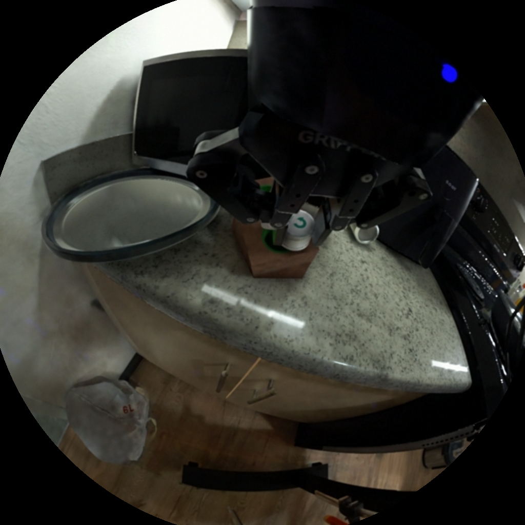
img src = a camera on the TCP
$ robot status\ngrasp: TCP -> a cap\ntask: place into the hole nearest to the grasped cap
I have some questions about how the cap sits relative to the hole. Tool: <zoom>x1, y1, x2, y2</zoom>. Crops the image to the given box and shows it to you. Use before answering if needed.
<zoom>250, 200, 350, 300</zoom>
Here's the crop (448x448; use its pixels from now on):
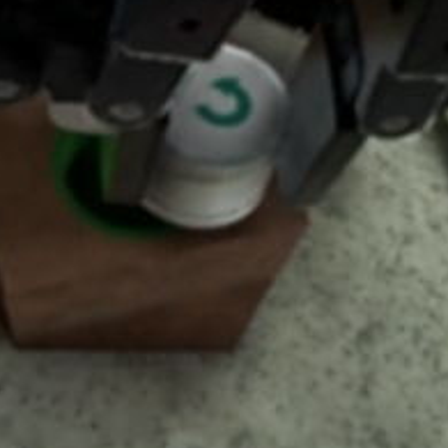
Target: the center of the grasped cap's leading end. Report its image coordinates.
[195, 164]
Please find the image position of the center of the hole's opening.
[136, 162]
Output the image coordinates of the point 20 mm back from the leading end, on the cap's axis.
[211, 108]
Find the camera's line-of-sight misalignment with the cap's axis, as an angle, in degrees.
33.7°
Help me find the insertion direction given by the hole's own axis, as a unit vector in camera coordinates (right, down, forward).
[0.03, 0.32, 0.95]
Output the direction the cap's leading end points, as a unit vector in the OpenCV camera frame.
[-0.02, 0.41, 0.91]
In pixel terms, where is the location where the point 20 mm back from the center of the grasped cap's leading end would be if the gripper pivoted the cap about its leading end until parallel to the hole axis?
[207, 116]
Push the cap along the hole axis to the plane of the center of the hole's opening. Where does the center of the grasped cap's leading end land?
[191, 179]
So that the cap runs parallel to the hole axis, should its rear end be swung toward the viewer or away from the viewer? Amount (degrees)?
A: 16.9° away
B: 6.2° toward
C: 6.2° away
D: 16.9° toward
B
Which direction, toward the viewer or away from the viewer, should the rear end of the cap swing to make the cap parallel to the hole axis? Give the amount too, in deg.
toward, 6.2°
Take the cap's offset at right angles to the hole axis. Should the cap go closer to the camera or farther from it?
Farther
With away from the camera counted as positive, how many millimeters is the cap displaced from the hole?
-1.5 mm
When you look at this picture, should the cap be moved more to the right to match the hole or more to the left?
left
